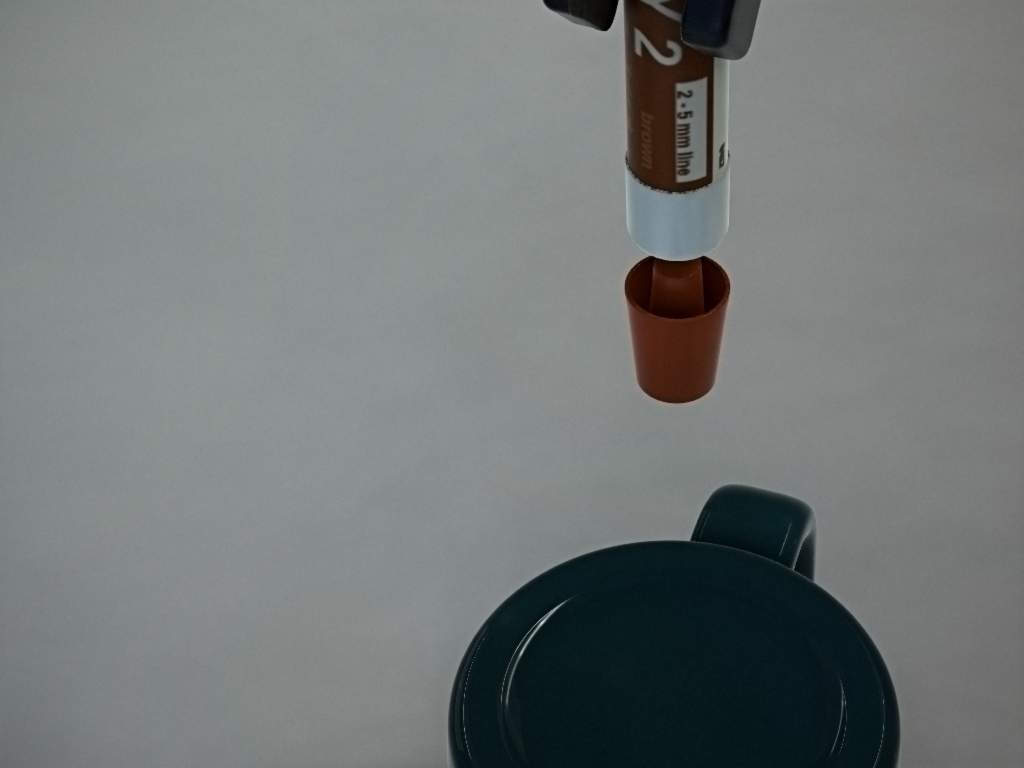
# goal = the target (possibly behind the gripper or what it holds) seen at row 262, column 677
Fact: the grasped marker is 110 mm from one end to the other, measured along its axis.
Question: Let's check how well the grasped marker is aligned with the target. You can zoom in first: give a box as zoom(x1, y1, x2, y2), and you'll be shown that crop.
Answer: zoom(570, 80, 800, 310)
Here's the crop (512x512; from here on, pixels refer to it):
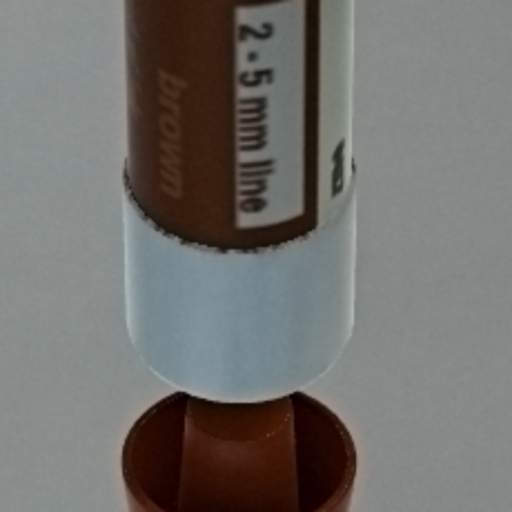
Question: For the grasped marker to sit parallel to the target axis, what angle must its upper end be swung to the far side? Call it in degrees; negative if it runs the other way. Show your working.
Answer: Bottom at (239, 326)
30 mm back along its center line: (241, 41)
If it were straight, that would be at (245, 22)
The difference has a component of 17.6 px to the near side
At about 8.4 px/mm, that's 17.6 / 8.4 = 2.1 mm
Its upper end leans asin(2.1 / 30) = 4° that way, so its bottom points to the far side
So: +4
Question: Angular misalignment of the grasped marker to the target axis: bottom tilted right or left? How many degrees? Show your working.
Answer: Bottom at (239, 326)
30 mm back along its center line: (241, 41)
If it were straight, that would be at (245, 22)
The difference has a component of 3.8 px left
At about 13.52 px/mm, that's 3.8 / 13.52 = 0.3 mm
Its upper end leans asin(0.3 / 30) = 1° that way, so its bottom points right
So: Right, 1 deg
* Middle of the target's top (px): (239, 405)
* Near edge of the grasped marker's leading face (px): (238, 409)
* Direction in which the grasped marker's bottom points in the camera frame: [0.05, 0.66, 0.75]
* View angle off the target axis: 48 deg
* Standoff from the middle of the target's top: 8.2 mm
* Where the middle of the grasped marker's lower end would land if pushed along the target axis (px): (238, 404)
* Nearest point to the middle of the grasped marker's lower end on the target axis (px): (241, 327)
